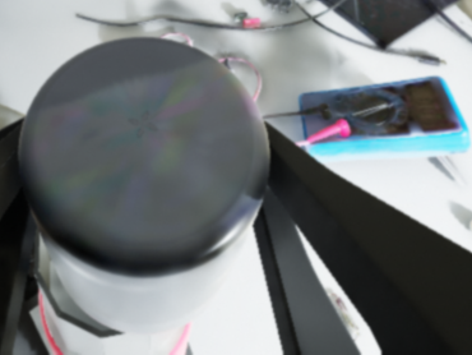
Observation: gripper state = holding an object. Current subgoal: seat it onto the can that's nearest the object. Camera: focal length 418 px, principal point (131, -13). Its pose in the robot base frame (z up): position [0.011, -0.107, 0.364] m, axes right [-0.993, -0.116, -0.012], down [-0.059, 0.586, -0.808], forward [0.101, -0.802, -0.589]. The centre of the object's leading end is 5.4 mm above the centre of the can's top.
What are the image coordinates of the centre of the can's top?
(114, 234)
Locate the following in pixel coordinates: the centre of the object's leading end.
(142, 215)
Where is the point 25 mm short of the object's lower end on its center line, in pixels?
(142, 177)
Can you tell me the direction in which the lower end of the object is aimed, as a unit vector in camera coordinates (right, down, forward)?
[0.02, 0.74, 0.67]
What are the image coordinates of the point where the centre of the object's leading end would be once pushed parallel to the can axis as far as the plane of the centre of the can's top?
(142, 224)
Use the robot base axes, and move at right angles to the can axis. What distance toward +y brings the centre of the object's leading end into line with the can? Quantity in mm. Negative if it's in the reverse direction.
3.7
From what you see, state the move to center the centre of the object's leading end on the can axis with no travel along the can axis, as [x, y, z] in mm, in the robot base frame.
[7.8, 3.7, 0.0]
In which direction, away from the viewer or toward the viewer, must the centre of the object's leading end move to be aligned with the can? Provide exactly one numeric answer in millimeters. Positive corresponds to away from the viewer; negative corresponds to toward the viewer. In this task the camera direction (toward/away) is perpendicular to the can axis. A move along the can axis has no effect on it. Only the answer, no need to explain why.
-2.4
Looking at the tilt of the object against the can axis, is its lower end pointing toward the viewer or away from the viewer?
away
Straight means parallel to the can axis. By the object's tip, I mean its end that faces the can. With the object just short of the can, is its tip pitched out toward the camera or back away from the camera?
Back away from the camera
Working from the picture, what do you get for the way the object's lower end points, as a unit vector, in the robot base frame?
[0.01, -0.10, -0.99]
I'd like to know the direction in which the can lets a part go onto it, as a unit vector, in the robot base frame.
[0.00, 0.00, -1.00]
